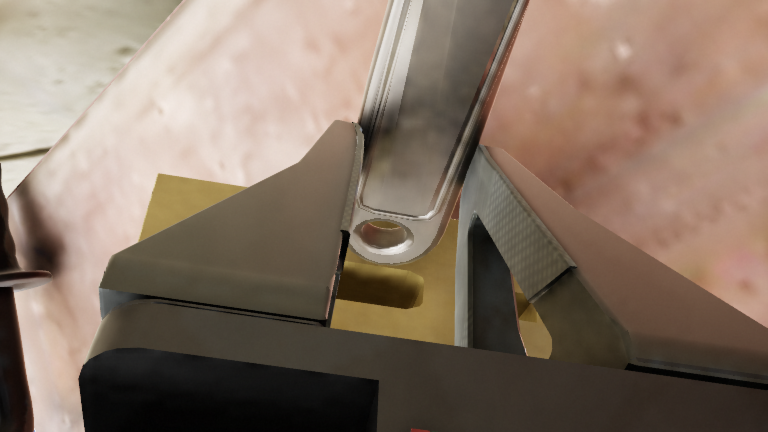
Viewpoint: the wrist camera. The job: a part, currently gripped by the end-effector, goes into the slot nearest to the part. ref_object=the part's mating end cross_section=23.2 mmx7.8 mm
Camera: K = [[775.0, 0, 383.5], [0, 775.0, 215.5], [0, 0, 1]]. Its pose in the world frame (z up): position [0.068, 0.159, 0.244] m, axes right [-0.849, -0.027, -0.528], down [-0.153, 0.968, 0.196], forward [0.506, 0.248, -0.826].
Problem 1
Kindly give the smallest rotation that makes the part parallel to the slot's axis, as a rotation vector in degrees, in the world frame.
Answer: [-6, 2, -3]
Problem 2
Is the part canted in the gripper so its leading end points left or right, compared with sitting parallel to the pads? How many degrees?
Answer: 1° left
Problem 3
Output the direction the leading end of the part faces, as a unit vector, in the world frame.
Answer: [0.46, 0.77, -0.45]
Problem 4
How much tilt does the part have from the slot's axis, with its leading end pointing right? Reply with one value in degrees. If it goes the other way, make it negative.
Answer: 0
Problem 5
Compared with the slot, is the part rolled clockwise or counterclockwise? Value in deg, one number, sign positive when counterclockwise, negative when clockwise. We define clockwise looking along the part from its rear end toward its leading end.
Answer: -1
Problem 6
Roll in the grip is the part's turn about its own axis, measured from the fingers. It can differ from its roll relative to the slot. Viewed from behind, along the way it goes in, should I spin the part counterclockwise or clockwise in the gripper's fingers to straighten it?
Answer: counterclockwise
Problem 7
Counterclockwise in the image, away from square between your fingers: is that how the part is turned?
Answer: No
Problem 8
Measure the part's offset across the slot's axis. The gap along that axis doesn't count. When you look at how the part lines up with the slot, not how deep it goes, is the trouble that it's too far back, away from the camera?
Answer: Yes
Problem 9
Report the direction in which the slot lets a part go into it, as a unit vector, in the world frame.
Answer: [0.48, 0.69, -0.55]
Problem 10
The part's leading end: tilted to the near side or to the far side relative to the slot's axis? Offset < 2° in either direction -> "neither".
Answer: Near side
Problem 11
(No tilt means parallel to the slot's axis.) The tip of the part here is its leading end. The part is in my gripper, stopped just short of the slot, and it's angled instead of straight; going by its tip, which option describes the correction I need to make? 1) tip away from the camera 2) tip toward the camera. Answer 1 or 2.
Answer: 1
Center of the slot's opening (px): [371, 284]
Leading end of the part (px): [379, 255]
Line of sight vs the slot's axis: 25°
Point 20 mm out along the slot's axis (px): [382, 247]
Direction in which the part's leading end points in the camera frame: [-0.18, 0.59, 0.79]
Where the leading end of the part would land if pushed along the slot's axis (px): [373, 275]
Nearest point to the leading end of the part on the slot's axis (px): [377, 264]
